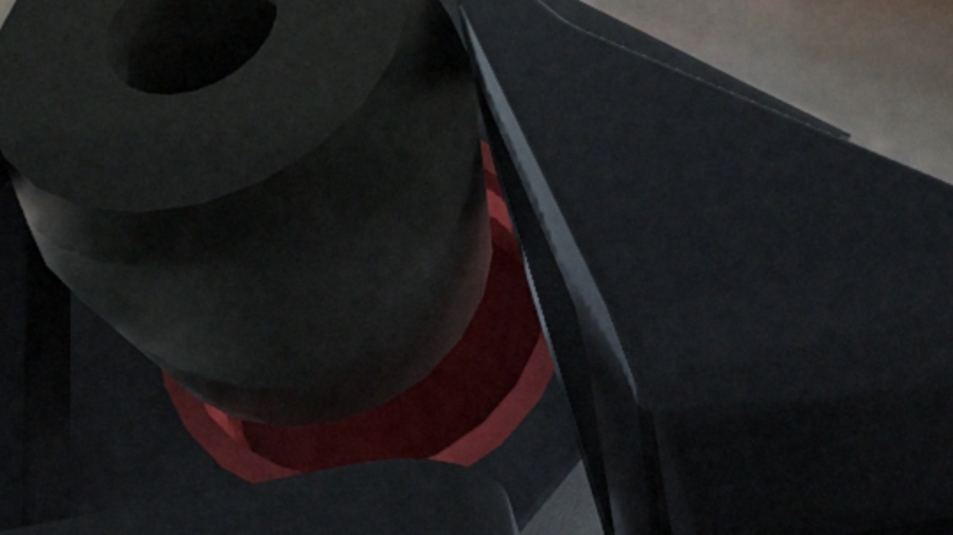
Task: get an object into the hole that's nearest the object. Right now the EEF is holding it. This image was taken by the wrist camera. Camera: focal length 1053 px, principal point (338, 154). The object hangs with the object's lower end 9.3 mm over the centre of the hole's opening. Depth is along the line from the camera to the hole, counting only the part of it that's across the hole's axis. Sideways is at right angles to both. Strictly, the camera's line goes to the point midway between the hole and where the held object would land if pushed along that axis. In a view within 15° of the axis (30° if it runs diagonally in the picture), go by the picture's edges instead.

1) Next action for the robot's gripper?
Shift the object 3.0 mm to the right and 2.8 mm nearer to the camera. Then slide it straight in.
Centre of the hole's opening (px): (356, 290)
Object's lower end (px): (312, 253)
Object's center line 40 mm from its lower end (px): (210, 61)
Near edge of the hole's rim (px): (443, 450)
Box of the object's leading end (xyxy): [141, 109, 493, 427]
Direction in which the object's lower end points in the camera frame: [0.24, 0.57, 0.79]
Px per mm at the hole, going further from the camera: 6.3
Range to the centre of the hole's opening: 14.7 cm
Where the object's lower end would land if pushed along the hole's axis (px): (329, 285)
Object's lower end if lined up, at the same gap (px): (340, 258)
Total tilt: 1 deg
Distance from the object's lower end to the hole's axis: 4.1 mm
